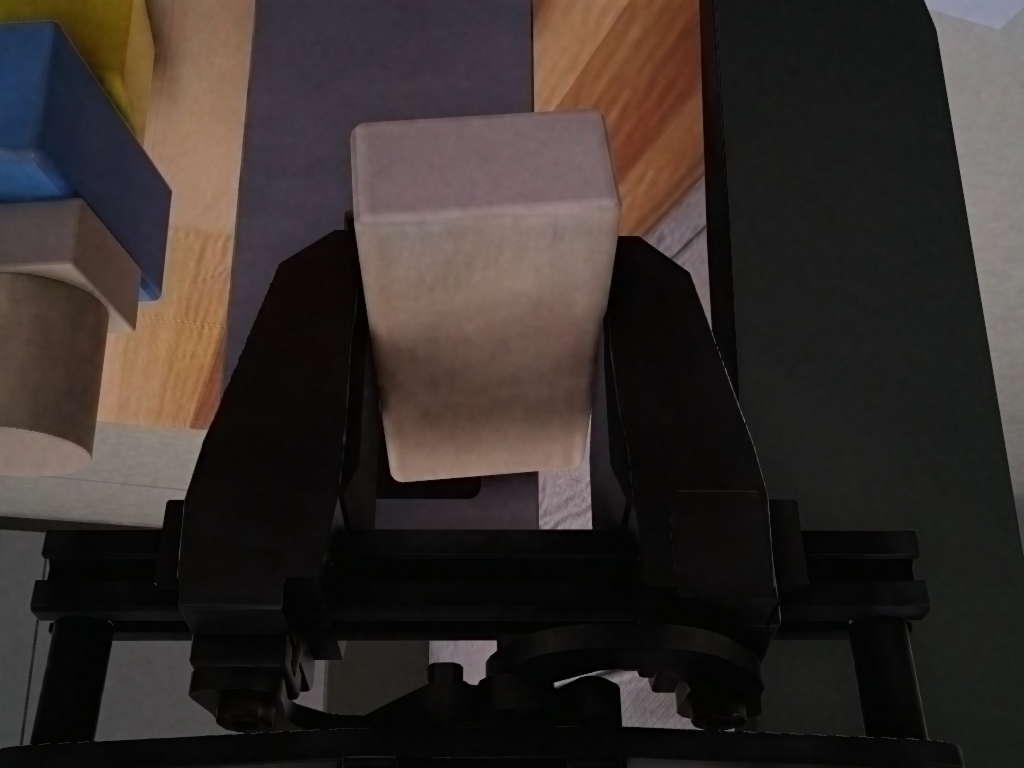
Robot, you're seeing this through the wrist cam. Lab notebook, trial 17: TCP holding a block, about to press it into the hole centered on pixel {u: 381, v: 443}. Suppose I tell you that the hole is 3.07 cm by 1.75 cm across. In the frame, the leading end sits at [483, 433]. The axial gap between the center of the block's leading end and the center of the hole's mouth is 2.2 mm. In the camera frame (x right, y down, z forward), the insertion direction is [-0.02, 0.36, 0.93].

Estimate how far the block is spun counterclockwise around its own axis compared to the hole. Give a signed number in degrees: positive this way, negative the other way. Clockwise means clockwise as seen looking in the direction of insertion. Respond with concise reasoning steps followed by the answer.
Across its leading end, its midline runs from [389, 441] to [577, 426]
Matched to the hole, that would run from [389, 433] to [578, 434]
So it's rolled about 5° counterclockwise
Answer: 5
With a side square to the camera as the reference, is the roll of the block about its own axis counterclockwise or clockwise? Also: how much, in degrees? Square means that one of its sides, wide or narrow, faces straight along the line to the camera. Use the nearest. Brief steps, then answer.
Across its leading end, its midline runs from [389, 441] to [577, 426]
Square to the camera, that would run from [389, 433] to [578, 433]
So it's rolled about 5° counterclockwise
Answer: counterclockwise, 5°
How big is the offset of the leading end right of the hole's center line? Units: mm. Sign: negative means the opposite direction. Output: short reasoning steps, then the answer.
Leading end at [483, 433], hole at [381, 443]
Gap along the axis ≈ 2.2 mm
Pushed straight in, it lands at [483, 438]
Its miss has a component of 102.3 px right
Scale that way ≈ 6.5 px/mm
Offset = 102.3 / 6.5 = 15.7 mm
Answer: 15.7
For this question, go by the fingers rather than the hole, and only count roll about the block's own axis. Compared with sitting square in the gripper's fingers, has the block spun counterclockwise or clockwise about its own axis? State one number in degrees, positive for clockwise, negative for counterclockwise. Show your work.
Across its leading end, its midline runs from [389, 441] to [577, 426]
Square in the fingers, that would run from [389, 433] to [578, 434]
So it's rolled about 5° counterclockwise
Answer: -5
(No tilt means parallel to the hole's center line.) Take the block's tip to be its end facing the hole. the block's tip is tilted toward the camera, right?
yes
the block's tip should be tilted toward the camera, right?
no
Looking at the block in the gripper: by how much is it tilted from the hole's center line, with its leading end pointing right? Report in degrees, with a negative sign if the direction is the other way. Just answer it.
-1
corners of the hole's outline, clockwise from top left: [285, 390], [481, 391], [480, 499], [277, 498]
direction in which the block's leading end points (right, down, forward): [-0.02, 0.52, 0.85]
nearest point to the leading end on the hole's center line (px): [380, 439]
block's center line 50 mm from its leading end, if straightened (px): [484, 291]
